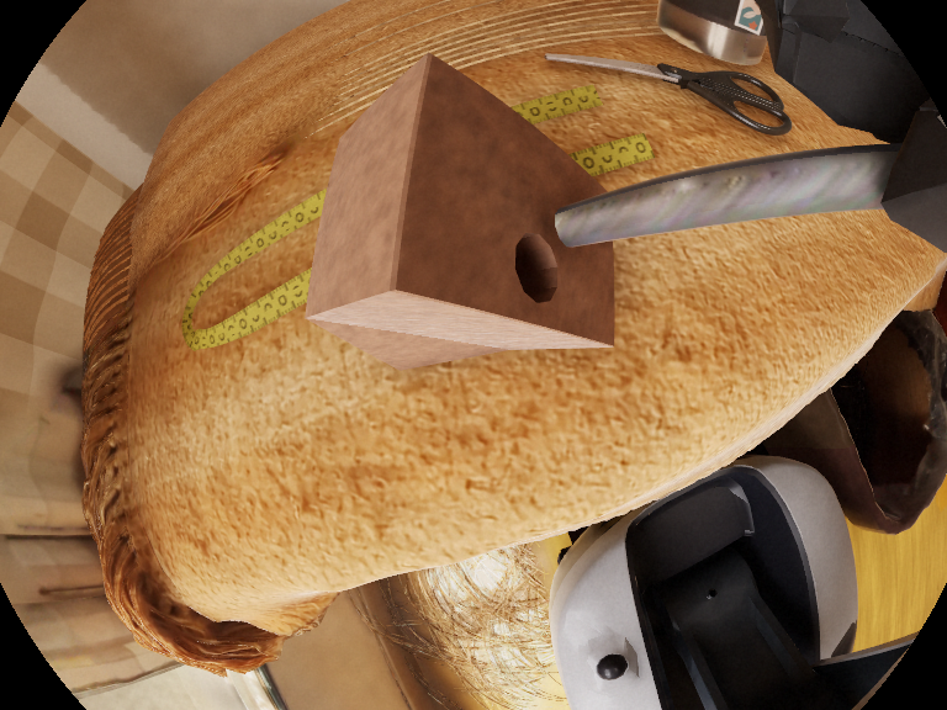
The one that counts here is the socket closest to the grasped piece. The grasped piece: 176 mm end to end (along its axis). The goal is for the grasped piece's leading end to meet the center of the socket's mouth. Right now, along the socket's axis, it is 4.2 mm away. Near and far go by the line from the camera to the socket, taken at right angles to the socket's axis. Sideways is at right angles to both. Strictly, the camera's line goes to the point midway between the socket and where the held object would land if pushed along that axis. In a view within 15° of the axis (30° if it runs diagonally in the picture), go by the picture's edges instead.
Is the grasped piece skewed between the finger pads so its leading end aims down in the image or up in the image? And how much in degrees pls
1° up
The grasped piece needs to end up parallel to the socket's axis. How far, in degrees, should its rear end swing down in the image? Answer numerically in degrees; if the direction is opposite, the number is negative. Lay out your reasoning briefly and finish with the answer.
Leading end at (566, 227)
50 mm back along its center line: (781, 185)
If it were straight, that would be at (781, 188)
The difference has a component of 2.4 px up in the image
At about 5.35 px/mm, that's 2.4 / 5.35 = 0.4 mm
Its rear end leans asin(0.4 / 50) = 0° that way
Answer: 0
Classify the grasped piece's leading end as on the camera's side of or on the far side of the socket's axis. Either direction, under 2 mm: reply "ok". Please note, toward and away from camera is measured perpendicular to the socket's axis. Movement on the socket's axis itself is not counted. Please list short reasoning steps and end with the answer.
Leading end at (566, 227), socket at (538, 267)
Gap along the axis ≈ 4.2 mm
Pushed straight in, it lands at (551, 231)
Its miss has a component of 21.7 px away from the camera
Scale that way ≈ 2.27 px/mm
Offset = 21.7 / 2.27 = 9.6 mm
Answer: Far side
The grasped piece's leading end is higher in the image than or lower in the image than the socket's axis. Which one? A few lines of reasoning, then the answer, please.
Leading end at (566, 227), socket at (538, 267)
Gap along the axis ≈ 4.2 mm
Pushed straight in, it lands at (551, 231)
Its miss has a component of 32.3 px up in the image
Scale that way ≈ 4.23 px/mm
Offset = 32.3 / 4.23 = 7.6 mm
Answer: Higher
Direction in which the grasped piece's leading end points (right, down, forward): [-0.69, 0.02, 0.72]
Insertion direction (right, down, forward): [-0.69, 0.01, 0.72]
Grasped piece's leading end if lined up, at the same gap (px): (553, 264)
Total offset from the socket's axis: 12.2 mm
